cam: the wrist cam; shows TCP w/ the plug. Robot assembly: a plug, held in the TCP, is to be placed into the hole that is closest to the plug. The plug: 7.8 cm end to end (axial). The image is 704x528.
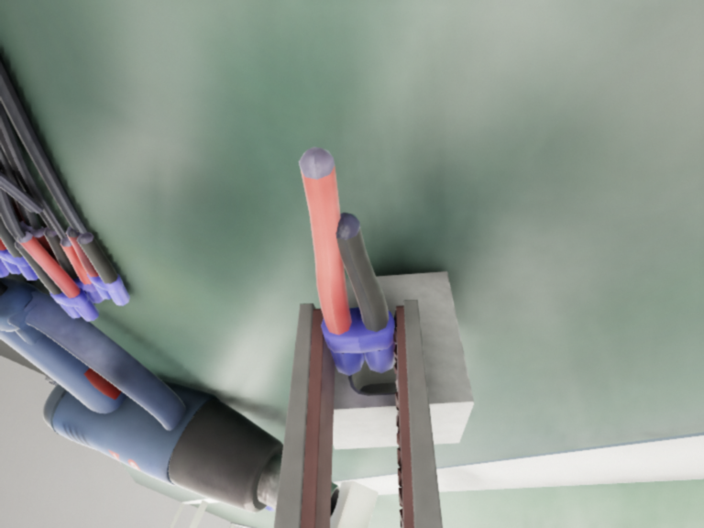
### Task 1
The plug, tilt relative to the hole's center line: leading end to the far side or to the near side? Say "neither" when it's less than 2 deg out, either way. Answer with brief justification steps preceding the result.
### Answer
Leading end at (365, 360)
50 mm back along its center line: (345, 261)
If it were straight, that would be at (350, 251)
The difference has a component of 9.0 px to the near side
At about 3.86 px/mm, that's 9.0 / 3.86 = 2.3 mm
Its back end leans asin(2.3 / 50) = 3° that way, so its leading end points to the far side
Answer: Far side
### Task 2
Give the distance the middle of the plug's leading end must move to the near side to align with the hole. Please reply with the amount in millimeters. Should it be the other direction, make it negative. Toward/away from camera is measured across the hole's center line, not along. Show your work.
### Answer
Leading end at (365, 360), hole at (385, 375)
Gap along the axis ≈ 1.3 mm
Pushed straight in, it lands at (365, 362)
Its miss has a component of 14.1 px to the far side
Scale that way ≈ 3.22 px/mm
Offset = 14.1 / 3.22 = 4.4 mm
Answer: 4.4
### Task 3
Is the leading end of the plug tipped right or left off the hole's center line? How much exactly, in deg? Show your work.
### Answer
Leading end at (365, 360)
50 mm back along its center line: (345, 261)
If it were straight, that would be at (350, 251)
The difference has a component of 6.5 px left
At about 4.98 px/mm, that's 6.5 / 4.98 = 1.3 mm
Its back end leans asin(1.3 / 50) = 1° that way, so its leading end points right
Answer: Right, 1 deg
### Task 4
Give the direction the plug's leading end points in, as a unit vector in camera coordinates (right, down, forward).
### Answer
[0.10, 0.57, 0.81]
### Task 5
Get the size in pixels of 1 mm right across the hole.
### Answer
3.5
